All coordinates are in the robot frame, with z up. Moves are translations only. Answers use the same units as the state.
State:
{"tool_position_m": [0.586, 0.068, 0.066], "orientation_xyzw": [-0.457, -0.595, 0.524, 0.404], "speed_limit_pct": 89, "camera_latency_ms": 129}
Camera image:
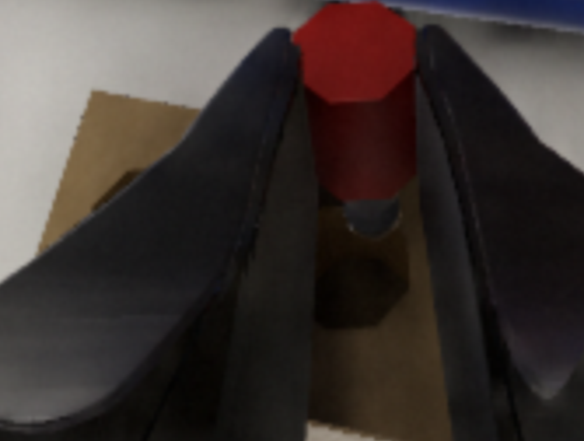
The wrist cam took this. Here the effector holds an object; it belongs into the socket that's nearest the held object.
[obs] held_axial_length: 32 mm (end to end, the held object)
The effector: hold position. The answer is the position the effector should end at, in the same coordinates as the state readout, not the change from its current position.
[0.586, 0.068, 0.066]
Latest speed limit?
89%
